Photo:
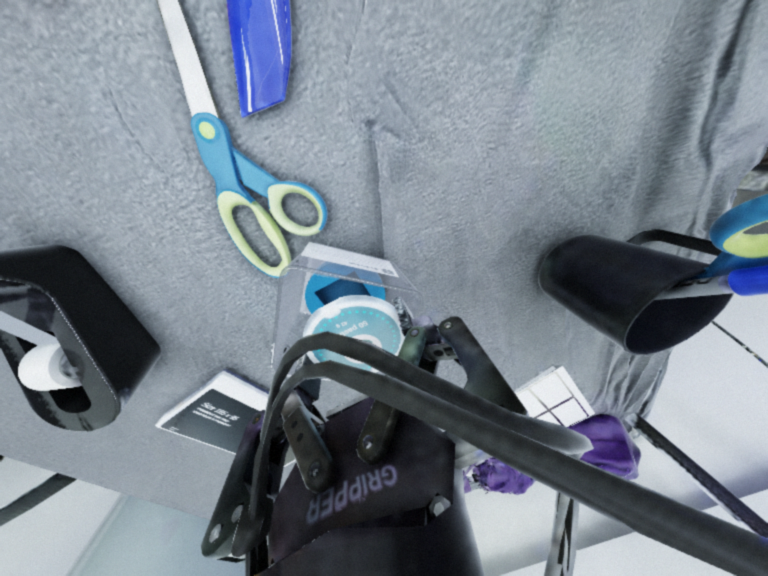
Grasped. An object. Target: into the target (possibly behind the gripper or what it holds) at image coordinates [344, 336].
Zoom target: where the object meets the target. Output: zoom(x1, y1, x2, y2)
zoom(230, 190, 500, 460)
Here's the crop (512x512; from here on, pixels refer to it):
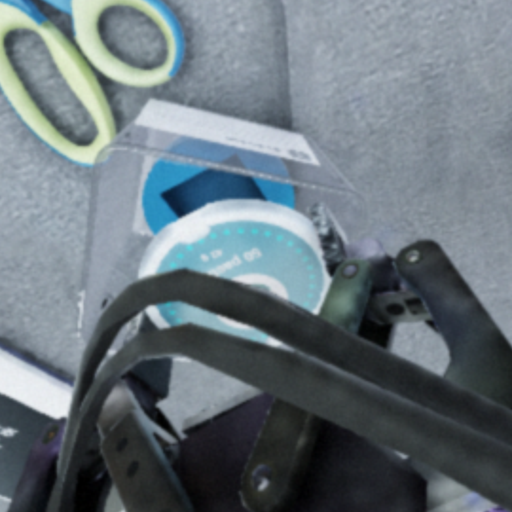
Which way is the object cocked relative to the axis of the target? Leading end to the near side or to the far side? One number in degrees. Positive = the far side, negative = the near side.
0
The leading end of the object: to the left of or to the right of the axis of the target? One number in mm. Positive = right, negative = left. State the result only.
9.5
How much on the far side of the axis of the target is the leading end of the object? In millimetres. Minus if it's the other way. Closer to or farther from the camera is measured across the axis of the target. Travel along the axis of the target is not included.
1.0
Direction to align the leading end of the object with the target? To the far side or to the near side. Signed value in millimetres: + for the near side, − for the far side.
1.0
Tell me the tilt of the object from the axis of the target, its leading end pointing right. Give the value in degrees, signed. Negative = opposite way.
0
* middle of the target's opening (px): (216, 277)
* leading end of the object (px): (240, 281)
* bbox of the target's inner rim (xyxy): [79, 145, 368, 366]
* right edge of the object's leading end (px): (334, 276)
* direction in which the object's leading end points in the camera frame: [-0.14, -0.49, 0.86]
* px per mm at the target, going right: 2.5
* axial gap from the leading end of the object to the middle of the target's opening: 1.6 mm
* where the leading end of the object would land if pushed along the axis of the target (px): (240, 278)
